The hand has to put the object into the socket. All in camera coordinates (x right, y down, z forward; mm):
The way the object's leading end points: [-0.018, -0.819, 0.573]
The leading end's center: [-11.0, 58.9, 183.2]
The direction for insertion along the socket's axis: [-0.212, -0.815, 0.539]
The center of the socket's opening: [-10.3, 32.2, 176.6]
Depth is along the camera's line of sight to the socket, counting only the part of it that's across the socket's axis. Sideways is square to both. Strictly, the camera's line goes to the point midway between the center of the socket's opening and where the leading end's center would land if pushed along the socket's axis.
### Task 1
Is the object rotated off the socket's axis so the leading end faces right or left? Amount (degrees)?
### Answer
Right, 11°

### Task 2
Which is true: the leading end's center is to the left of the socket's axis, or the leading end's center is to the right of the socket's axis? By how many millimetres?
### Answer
Left, 5.0 mm

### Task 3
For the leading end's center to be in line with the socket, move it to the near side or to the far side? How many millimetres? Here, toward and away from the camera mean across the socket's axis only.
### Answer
Near side, 20.2 mm

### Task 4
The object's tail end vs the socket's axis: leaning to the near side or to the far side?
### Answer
Near side
